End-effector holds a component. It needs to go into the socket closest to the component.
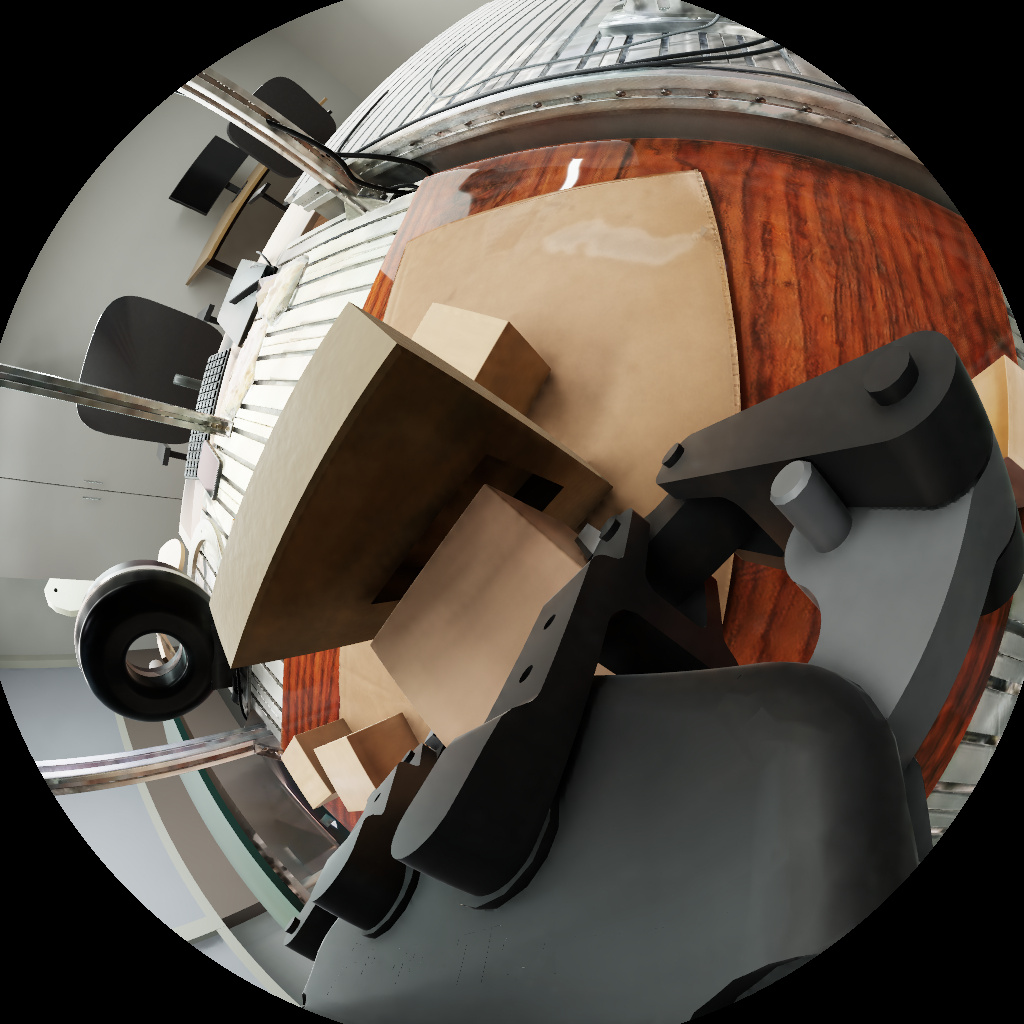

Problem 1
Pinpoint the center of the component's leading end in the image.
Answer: (478, 577)
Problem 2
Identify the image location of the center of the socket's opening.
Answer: (478, 539)
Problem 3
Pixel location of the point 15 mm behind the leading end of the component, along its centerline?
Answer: (508, 608)
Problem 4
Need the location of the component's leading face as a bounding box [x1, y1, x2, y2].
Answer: [368, 482, 563, 644]
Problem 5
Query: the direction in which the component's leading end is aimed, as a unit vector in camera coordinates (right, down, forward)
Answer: [-0.67, -0.58, 0.46]
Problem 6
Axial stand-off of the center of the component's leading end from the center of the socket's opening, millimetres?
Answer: 10.8 mm
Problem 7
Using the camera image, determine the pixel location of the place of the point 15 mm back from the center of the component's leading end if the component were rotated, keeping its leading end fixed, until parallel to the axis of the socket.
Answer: (507, 611)
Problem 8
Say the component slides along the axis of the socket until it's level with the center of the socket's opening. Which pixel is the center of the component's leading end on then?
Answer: (459, 553)
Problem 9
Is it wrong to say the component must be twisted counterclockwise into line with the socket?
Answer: No
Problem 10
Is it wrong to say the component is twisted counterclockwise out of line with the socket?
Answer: Yes
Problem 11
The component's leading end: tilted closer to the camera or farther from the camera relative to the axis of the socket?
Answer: Farther
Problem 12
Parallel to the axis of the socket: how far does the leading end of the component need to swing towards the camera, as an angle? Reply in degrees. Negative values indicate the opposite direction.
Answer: +6
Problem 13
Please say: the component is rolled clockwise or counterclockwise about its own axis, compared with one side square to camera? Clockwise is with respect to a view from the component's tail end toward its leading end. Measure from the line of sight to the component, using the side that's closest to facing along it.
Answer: Counterclockwise
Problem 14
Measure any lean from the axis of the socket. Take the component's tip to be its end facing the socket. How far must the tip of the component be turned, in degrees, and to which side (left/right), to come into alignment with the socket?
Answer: 4 degrees, right
